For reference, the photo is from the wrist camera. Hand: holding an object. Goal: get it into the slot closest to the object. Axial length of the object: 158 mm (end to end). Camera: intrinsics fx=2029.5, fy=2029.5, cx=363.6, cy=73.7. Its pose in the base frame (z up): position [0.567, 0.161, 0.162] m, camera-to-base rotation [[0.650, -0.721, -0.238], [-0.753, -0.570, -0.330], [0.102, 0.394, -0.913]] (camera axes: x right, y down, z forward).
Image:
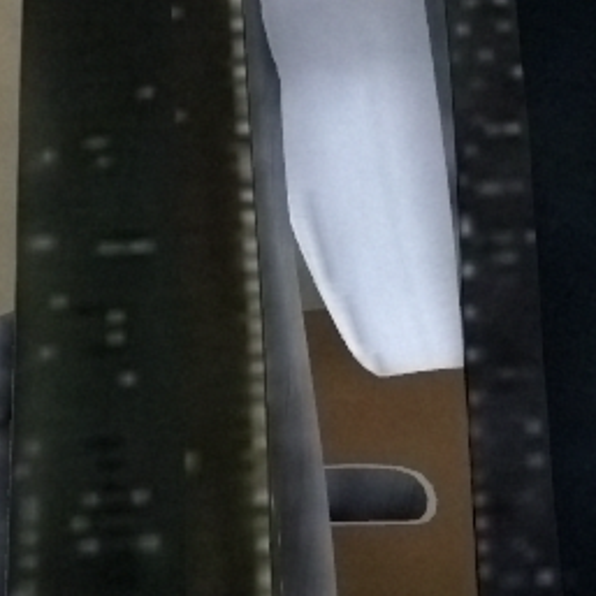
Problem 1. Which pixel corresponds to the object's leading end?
(426, 361)
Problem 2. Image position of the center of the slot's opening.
(349, 494)
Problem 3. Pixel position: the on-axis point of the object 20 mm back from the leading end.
(400, 258)
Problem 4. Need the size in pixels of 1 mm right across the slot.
13.5
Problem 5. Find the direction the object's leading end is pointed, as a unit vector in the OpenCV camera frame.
[0.10, 0.43, 0.90]
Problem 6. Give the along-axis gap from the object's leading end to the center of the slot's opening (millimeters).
19.6
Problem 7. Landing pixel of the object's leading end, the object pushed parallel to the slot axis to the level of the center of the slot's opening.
(390, 513)
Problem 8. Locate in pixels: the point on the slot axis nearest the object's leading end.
(381, 340)
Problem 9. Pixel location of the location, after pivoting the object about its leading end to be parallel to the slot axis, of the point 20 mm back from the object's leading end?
(471, 169)
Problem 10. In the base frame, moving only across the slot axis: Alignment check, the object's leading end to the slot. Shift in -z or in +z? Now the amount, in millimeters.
1.5 mm -z
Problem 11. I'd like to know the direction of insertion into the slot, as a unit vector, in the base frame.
[-0.73, -0.54, -0.41]
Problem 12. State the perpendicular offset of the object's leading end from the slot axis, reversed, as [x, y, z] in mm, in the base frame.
[-1.2, 2.8, -1.5]
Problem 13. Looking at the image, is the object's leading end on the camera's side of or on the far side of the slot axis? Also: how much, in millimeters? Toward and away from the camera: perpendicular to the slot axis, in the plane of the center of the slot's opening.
0.8 mm to the camera's side
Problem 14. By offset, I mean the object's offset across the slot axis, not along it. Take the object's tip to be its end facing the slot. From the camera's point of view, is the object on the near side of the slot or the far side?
The near side.
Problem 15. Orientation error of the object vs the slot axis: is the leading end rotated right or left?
Right
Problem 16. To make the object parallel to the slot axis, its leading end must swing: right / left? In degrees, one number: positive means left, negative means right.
+8
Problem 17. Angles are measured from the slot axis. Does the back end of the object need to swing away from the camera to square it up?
Yes
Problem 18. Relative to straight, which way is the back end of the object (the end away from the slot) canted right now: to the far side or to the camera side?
Camera side
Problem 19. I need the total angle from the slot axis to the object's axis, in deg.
21
